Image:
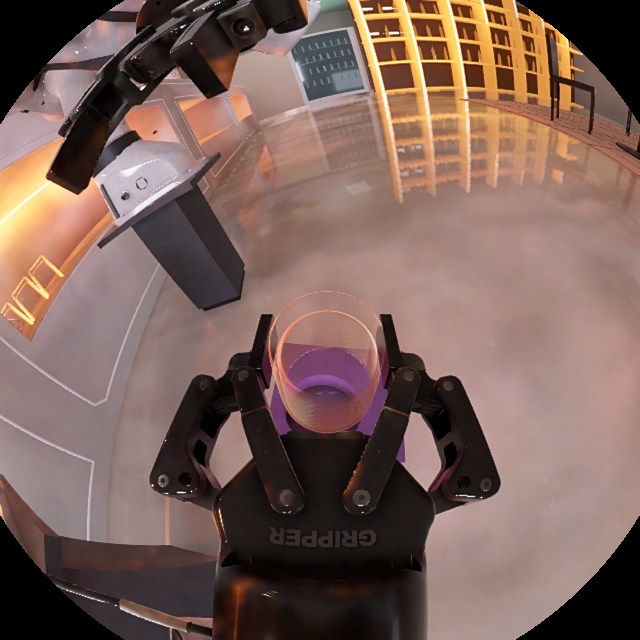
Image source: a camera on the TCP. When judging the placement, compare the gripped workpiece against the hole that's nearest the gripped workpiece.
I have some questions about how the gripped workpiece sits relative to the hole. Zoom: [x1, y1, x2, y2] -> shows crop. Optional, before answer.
[180, 230, 430, 480]
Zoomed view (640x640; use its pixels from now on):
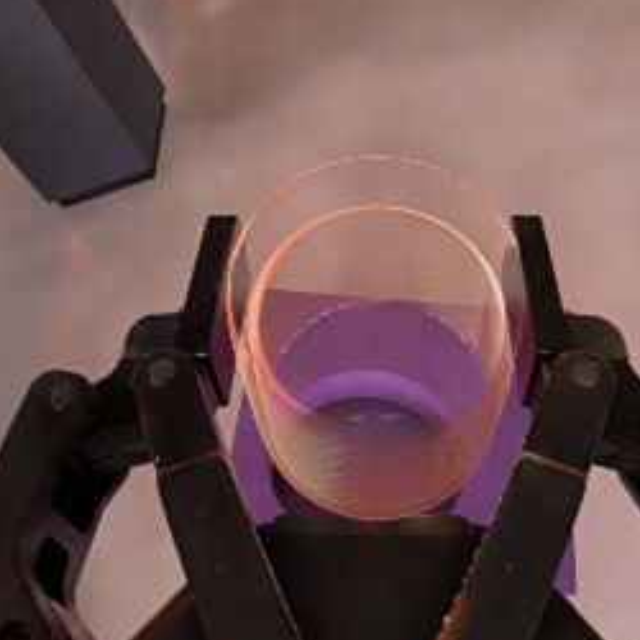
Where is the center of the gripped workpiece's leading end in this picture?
[377, 402]
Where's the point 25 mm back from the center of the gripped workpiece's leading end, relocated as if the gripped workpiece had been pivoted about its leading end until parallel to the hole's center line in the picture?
[382, 362]
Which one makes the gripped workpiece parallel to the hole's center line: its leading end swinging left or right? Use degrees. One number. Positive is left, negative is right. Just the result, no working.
2
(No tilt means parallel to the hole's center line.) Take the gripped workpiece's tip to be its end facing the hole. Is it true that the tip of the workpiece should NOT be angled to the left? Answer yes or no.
no
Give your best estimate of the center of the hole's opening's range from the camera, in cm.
26.6 cm
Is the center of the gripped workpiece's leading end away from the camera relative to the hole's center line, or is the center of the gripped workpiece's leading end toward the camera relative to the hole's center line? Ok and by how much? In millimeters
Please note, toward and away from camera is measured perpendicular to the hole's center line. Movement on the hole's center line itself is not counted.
3.5 mm toward
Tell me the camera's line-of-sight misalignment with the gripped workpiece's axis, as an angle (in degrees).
16
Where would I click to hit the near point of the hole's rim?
[356, 550]
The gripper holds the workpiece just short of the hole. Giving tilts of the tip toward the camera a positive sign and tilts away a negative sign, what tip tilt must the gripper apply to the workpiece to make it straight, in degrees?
+13°
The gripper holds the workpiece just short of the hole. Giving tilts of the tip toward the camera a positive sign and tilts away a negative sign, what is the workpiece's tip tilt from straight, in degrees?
-13°
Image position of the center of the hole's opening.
[367, 455]
